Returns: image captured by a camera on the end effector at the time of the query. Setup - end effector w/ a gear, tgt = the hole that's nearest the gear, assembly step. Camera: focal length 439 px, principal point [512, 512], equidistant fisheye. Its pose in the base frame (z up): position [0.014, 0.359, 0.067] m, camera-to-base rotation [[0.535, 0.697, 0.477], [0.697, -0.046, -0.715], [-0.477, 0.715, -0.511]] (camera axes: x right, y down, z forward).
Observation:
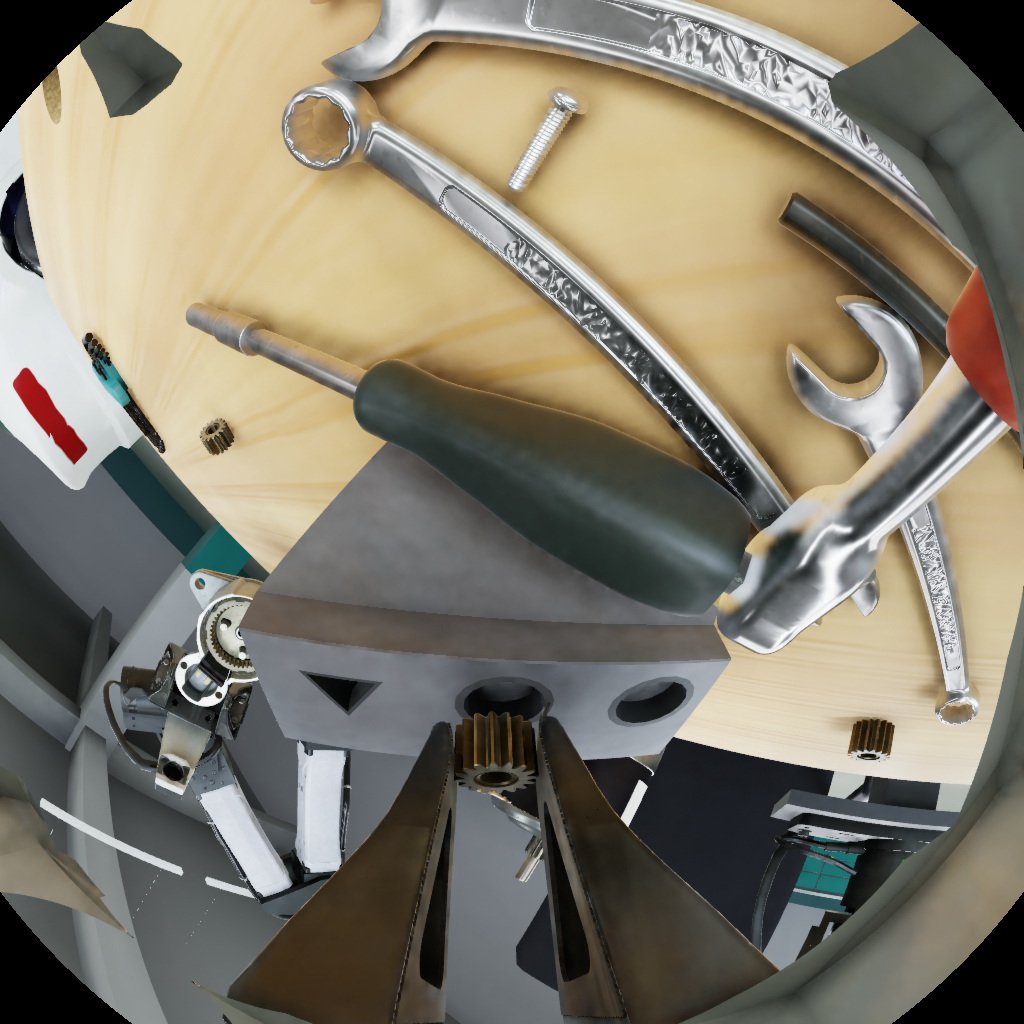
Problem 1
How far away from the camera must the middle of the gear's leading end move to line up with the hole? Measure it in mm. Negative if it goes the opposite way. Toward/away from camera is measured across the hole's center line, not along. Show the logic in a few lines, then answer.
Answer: Leading end at [494, 730], hole at [504, 705]
Gap along the axis ≈ 8.4 mm
Pushed straight in, it lands at [493, 701]
Its miss has a component of 4.3 px closer to the camera
Scale that way ≈ 2.13 px/mm
Offset = 4.3 / 2.13 = 2.0 mm
=> 2.0
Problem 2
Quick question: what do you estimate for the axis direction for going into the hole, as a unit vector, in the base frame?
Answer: [0.00, -0.62, -0.78]
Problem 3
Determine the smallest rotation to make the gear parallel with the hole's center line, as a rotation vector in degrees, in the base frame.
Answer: [-1, 0, 0]
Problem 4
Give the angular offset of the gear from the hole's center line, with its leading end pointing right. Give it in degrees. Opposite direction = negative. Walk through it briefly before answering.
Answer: Leading end at [494, 730]
10 mm back along its center line: [495, 768]
If it were straight, that would be at [496, 767]
The difference has a component of 0.6 px left
At about 4.53 px/mm, that's 0.6 / 4.53 = 0.1 mm
Its rear end leans asin(0.1 / 10) = 1° that way, so its leading end points right
=> 1
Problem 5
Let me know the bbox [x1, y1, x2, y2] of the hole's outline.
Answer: [463, 682, 545, 725]
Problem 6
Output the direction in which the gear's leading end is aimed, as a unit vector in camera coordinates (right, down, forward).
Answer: [-0.05, -0.54, 0.84]
